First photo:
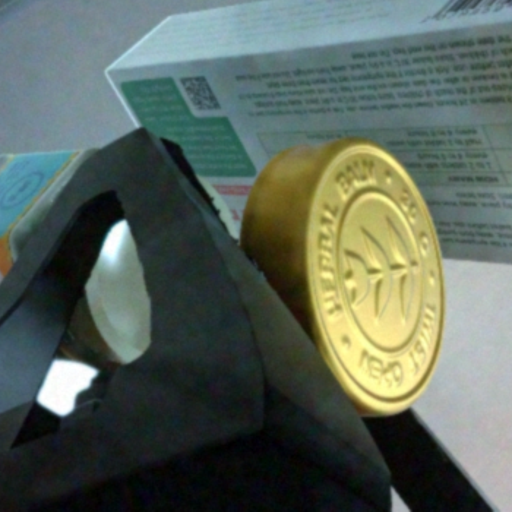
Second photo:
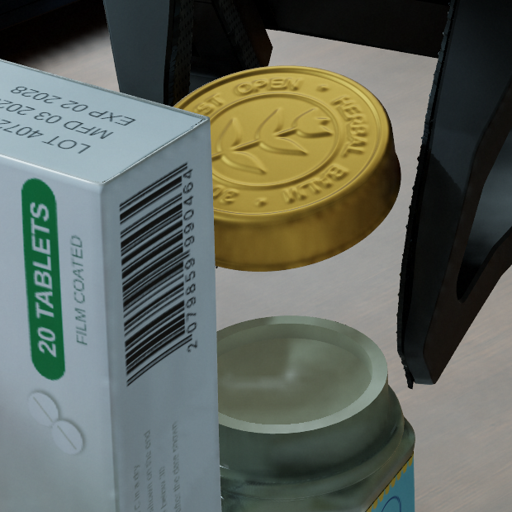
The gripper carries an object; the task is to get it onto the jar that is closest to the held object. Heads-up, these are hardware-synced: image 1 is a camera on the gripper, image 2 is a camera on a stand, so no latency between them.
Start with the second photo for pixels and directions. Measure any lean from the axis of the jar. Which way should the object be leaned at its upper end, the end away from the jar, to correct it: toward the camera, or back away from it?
Back away from it
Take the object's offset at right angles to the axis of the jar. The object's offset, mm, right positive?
0.8 mm
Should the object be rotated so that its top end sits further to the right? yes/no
yes
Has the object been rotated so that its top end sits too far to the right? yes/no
no
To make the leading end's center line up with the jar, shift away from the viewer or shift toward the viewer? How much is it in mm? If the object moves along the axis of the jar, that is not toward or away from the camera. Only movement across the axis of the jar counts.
toward, 0.2 mm
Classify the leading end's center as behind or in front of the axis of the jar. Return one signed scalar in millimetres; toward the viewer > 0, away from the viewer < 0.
-0.2
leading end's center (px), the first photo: [322, 280]
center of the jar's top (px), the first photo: [168, 267]
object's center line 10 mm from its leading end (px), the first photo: [381, 272]
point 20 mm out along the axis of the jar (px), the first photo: [250, 274]
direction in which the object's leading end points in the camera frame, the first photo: [-0.78, 0.16, 0.60]
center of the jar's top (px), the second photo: [282, 372]
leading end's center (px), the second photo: [276, 188]
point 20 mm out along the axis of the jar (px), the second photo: [276, 271]
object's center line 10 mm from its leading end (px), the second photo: [268, 141]
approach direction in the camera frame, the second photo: [0.04, 0.86, 0.51]
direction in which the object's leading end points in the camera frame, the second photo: [0.12, 0.74, 0.67]
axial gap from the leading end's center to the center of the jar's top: 35.6 mm
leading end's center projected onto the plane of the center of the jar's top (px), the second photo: [287, 371]
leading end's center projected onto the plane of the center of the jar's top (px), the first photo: [165, 268]
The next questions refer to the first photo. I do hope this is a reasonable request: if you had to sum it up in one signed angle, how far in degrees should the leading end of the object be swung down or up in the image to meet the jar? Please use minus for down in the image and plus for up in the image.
+10°
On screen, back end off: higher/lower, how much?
Higher, 10°
